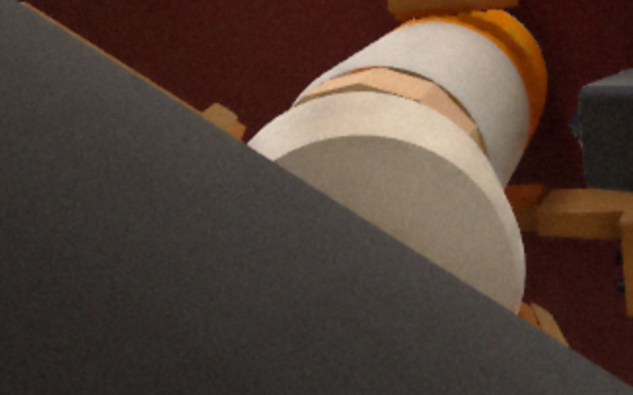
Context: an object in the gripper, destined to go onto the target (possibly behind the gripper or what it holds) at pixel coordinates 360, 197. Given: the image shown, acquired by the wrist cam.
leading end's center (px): (360, 236)
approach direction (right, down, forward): [0.31, -0.33, 0.89]
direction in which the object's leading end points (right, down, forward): [0.06, -0.33, 0.94]
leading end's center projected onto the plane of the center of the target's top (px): (404, 183)

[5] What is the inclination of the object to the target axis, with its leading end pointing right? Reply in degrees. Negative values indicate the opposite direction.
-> -15

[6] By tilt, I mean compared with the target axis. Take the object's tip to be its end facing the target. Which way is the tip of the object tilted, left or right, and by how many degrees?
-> Left, 15 degrees

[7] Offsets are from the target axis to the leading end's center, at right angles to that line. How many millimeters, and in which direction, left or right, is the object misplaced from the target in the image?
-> 9.0 mm, right

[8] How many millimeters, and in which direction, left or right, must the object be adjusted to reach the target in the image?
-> 9.0 mm, left

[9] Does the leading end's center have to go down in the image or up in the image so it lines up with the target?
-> down

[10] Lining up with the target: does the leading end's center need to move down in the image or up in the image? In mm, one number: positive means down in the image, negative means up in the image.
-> 3.9
